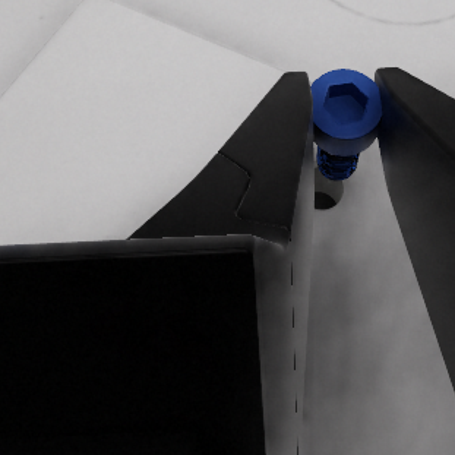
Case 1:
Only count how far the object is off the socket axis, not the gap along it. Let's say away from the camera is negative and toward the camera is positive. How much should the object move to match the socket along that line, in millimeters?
+4 mm

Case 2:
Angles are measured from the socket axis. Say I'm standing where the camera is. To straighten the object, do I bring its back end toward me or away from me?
Away

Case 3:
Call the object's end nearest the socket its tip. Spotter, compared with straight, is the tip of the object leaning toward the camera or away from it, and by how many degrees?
Away from the camera, 4°

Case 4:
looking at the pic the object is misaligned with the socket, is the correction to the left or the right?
to the left

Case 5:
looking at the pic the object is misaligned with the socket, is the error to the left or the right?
to the right

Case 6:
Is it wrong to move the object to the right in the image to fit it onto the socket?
Yes
